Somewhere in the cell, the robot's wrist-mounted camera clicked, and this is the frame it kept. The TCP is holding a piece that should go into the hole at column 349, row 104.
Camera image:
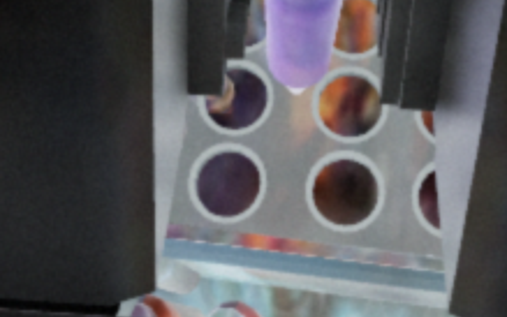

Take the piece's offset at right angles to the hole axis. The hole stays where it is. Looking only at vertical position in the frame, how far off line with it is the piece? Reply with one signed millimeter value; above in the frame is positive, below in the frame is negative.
+1.6 mm

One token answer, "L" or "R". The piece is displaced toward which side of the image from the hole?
L

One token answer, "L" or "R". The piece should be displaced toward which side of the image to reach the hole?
R

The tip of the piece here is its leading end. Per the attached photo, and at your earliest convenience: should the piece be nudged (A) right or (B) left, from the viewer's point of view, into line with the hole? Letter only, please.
A

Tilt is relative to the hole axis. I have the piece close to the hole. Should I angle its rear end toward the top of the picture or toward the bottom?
Bottom

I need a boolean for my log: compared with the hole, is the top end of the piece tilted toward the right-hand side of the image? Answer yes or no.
yes
